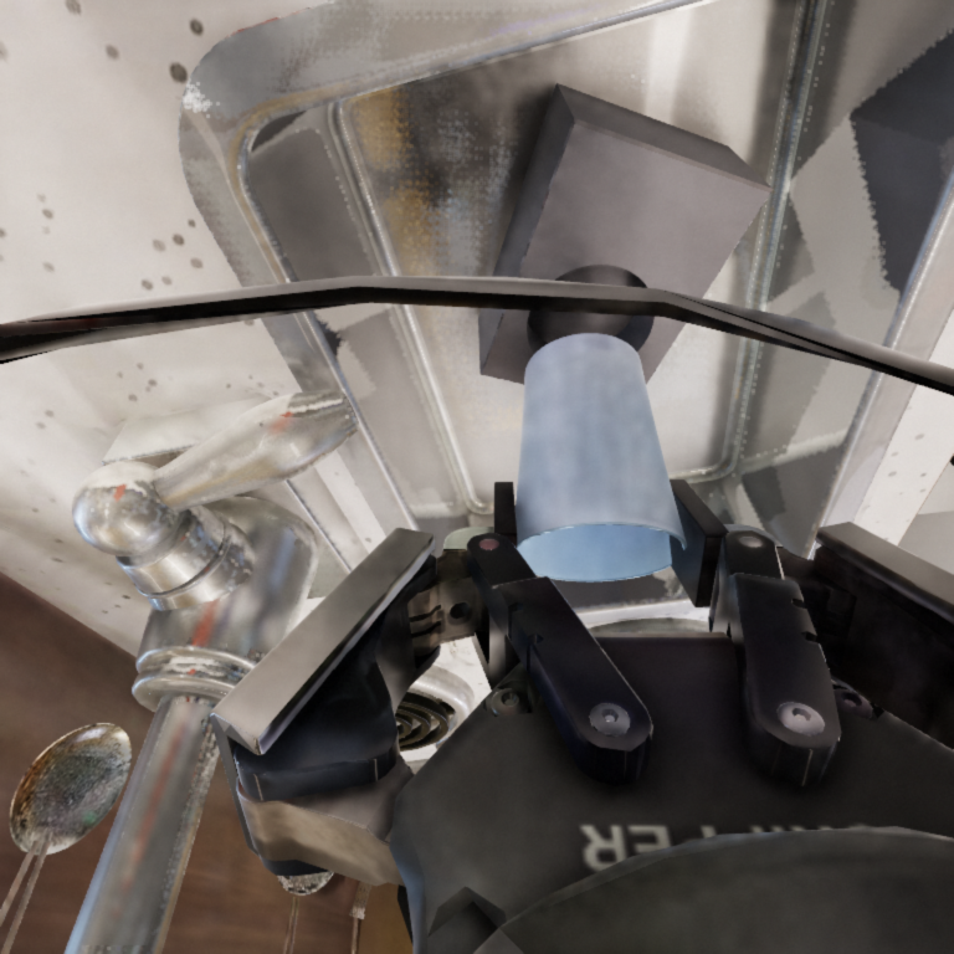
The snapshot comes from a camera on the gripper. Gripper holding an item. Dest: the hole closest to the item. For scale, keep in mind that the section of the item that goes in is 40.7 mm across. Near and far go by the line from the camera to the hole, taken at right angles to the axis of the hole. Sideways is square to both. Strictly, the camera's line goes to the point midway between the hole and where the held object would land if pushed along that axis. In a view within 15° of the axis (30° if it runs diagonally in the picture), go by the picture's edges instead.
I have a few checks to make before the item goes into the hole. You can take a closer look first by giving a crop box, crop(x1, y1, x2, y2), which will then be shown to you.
crop(300, 100, 800, 600)
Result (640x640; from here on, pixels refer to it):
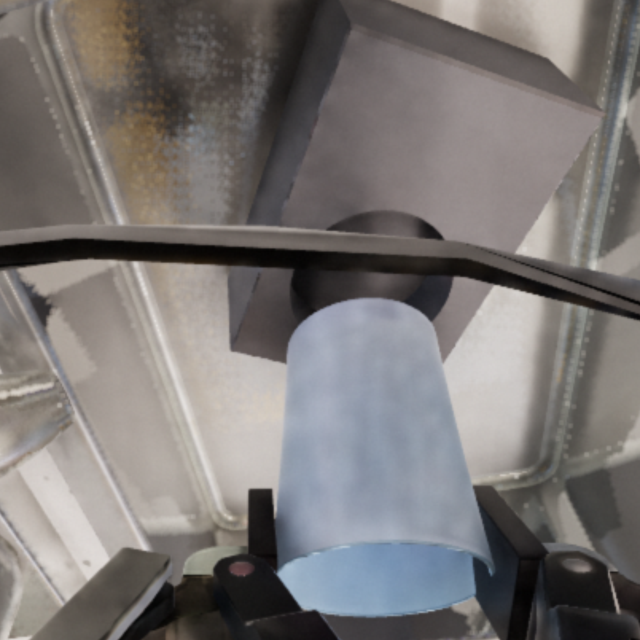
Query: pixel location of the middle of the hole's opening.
[370, 288]
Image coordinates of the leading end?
[360, 346]
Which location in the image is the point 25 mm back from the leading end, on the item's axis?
[366, 425]
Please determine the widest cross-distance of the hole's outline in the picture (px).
169
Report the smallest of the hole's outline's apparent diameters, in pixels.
137
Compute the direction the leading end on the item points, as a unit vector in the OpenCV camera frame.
[0.03, -0.88, 0.47]
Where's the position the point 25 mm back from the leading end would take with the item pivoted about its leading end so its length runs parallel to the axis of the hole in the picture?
[375, 408]
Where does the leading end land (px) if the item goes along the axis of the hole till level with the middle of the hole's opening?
[354, 322]
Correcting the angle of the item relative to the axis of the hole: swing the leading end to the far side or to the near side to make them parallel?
far side
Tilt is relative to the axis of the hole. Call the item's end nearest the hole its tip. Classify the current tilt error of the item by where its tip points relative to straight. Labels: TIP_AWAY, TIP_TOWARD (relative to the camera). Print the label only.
TIP_TOWARD
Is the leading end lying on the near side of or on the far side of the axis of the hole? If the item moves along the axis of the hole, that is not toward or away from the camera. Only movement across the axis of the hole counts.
far side
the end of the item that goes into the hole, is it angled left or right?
right
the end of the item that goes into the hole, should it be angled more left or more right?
left
